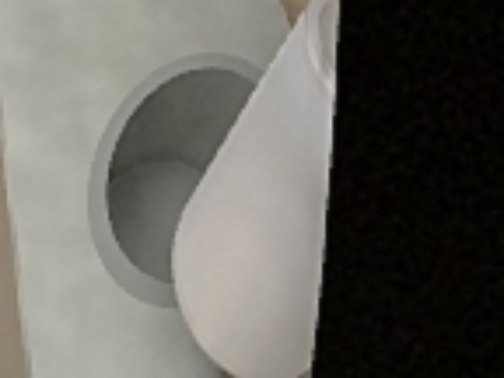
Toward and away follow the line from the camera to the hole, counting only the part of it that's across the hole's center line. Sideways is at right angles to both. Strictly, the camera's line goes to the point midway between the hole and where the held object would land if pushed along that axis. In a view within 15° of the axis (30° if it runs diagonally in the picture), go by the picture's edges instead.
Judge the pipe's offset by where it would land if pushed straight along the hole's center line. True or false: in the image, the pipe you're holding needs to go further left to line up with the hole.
True
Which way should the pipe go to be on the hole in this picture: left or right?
left
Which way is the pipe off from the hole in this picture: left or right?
right
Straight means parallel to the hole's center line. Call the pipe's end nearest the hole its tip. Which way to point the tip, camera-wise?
Away from the camera.
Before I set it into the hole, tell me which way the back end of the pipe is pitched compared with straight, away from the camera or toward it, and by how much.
Away from the camera by 22°
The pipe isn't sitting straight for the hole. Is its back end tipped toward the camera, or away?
Away
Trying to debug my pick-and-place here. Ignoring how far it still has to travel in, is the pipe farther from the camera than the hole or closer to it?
Closer
